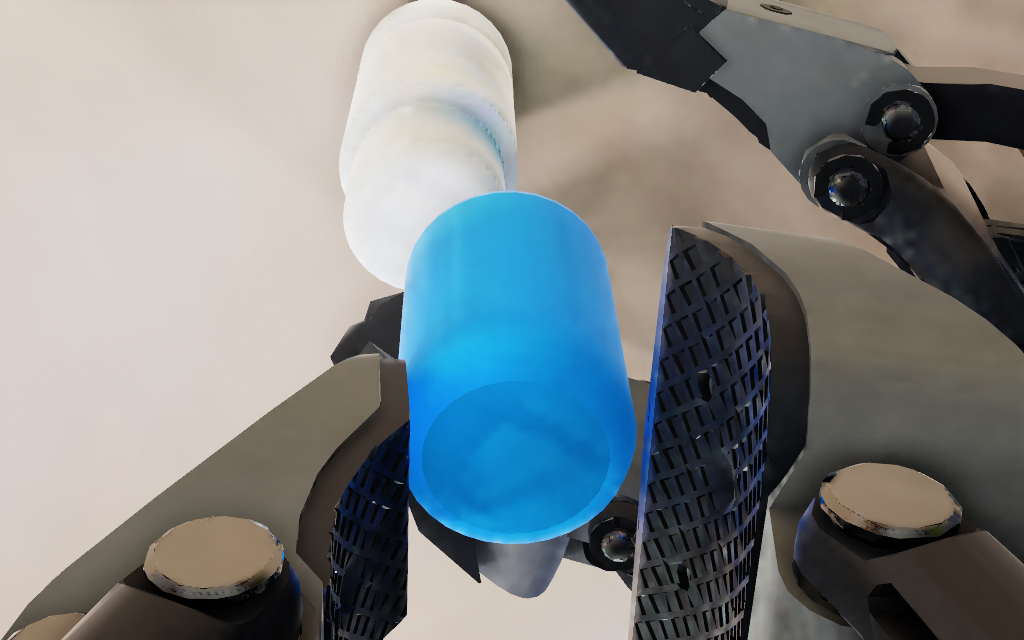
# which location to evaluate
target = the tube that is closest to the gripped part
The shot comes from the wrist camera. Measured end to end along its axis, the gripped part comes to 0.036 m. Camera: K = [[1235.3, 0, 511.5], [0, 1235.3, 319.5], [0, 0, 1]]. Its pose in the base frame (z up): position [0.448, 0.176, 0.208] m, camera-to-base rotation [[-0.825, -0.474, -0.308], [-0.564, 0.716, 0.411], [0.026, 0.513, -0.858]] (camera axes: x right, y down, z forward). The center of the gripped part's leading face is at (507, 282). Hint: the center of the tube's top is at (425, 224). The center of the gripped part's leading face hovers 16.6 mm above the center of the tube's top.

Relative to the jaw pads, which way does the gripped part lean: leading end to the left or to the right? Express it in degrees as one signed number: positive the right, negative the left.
-1.4
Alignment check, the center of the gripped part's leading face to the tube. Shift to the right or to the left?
left
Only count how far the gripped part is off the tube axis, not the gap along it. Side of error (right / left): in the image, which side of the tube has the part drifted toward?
Right
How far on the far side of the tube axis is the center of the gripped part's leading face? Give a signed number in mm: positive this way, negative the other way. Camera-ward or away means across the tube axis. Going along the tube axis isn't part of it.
-0.6
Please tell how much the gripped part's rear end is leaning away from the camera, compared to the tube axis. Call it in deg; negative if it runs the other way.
-0.9
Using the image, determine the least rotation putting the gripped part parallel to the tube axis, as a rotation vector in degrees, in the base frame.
[-1, -1, 0]
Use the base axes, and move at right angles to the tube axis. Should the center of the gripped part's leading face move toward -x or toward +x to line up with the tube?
+x
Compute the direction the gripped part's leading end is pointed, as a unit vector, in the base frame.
[-0.01, 0.01, -1.00]
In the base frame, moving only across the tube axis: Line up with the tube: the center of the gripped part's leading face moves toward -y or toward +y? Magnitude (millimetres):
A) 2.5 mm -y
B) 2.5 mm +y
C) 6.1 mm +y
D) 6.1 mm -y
C
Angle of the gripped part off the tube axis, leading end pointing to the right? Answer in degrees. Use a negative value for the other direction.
0.0
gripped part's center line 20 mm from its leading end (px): (511, 371)
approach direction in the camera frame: [-0.03, -0.51, 0.86]
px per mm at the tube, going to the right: 7.5
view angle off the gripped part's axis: 28.3°
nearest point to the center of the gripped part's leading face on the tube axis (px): (420, 285)
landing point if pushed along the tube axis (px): (504, 222)
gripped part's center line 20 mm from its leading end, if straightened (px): (511, 373)
